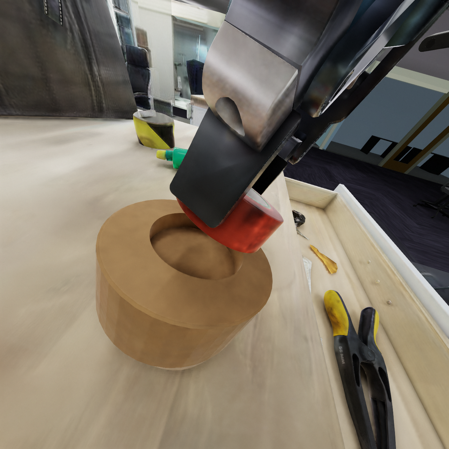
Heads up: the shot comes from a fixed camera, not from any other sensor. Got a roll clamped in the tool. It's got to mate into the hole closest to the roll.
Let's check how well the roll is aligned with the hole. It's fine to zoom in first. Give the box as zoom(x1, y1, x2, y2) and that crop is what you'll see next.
zoom(100, 130, 300, 330)
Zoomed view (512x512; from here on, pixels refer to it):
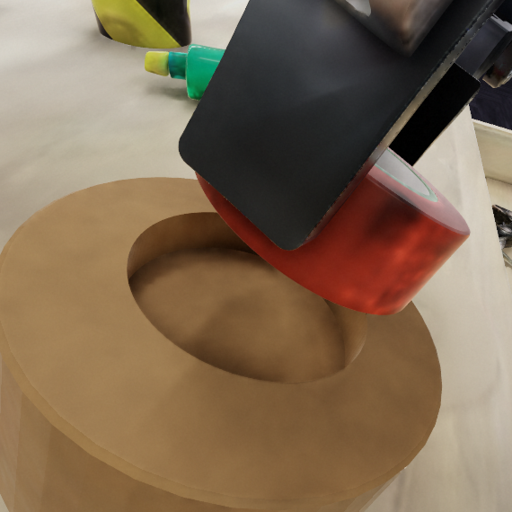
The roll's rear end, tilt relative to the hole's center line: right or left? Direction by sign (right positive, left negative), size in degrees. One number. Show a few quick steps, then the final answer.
Leading end at (310, 218)
10 mm back along its center line: (338, 181)
If it were straight, that would be at (329, 176)
The difference has a component of 10.2 px right
At about 5.0 px/mm, that's 10.2 / 5.0 = 2.0 mm
Its rear end leans asin(2.0 / 10) = 12° that way, so its leading end points left
=> 12
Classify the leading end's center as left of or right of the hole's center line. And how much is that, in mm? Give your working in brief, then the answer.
Leading end at (310, 218), hole at (260, 278)
Gap along the axis ≈ 16.7 mm
Pushed straight in, it lands at (282, 278)
Its miss has a component of 19.3 px right
Scale that way ≈ 4.43 px/mm
Offset = 19.3 / 4.43 = 4.4 mm
=> 4.4 mm right
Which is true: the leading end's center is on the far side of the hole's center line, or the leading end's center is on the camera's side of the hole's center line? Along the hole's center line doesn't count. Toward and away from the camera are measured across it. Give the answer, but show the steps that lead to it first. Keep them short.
Leading end at (310, 218), hole at (260, 278)
Gap along the axis ≈ 16.7 mm
Pushed straight in, it lands at (282, 278)
Its miss has a component of 8.5 px away from the camera
Scale that way ≈ 2.53 px/mm
Offset = 8.5 / 2.53 = 3.4 mm
=> far side
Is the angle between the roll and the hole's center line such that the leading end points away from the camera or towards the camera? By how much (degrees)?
3° towards
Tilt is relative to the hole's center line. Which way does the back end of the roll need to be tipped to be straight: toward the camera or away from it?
The back end needs to be tipped toward the camera.
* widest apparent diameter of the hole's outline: 251 px
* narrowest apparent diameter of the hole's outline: 153 px
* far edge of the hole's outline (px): (285, 229)
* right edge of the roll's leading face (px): (407, 287)
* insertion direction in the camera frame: [-0.40, 0.80, 0.44]
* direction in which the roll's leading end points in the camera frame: [-0.58, 0.72, 0.38]
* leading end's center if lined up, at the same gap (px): (288, 215)
